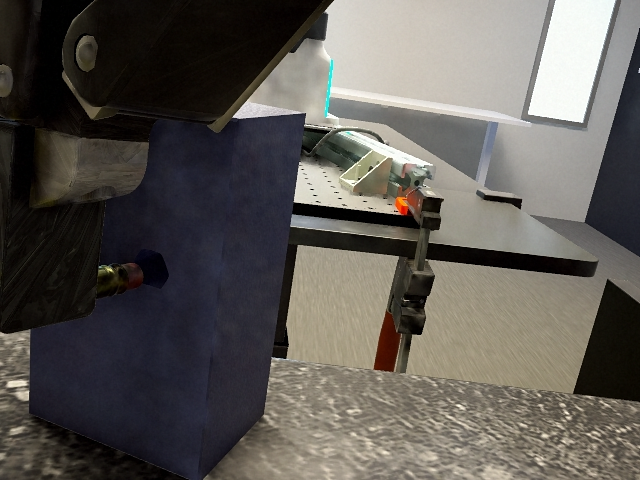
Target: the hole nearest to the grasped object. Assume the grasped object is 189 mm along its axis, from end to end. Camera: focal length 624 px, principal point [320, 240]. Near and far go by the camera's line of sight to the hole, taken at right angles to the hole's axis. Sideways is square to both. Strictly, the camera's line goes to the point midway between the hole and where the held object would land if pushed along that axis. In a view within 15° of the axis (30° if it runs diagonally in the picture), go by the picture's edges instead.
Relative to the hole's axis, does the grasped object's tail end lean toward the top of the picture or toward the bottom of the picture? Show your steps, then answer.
Leading end at [135, 275]
10 mm back along its center line: [102, 282]
If it were straight, that would be at [107, 287]
The difference has a component of 6.8 px toward the top of the picture
At about 4.48 px/mm, that's 6.8 / 4.48 = 1.5 mm
Its tail end leans asin(1.5 / 10) = 9° that way, so its leading end points toward the bottom of the picture
Final answer: Up

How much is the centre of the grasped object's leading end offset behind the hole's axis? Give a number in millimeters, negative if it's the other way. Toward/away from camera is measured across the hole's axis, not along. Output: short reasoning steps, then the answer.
Leading end at [135, 275], hole at [150, 270]
Gap along the axis ≈ 3.7 mm
Pushed straight in, it lands at [145, 271]
Its miss has a component of 5.1 px away from the viewer
Scale that way ≈ 3.28 px/mm
Offset = 5.1 / 3.28 = 1.6 mm
Final answer: 1.6

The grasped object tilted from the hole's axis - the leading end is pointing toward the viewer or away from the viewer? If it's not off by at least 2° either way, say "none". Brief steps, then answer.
Leading end at [135, 275]
10 mm back along its center line: [102, 282]
If it were straight, that would be at [107, 287]
The difference has a component of 3.5 px away from the viewer
At about 3.42 px/mm, that's 3.5 / 3.42 = 1.0 mm
Its tail end leans asin(1.0 / 10) = 6° that way, so its leading end points toward the viewer
Final answer: Toward

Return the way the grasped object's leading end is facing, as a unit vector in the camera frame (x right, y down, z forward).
[0.50, -0.11, 0.86]

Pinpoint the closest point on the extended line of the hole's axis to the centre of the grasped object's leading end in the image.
[140, 274]
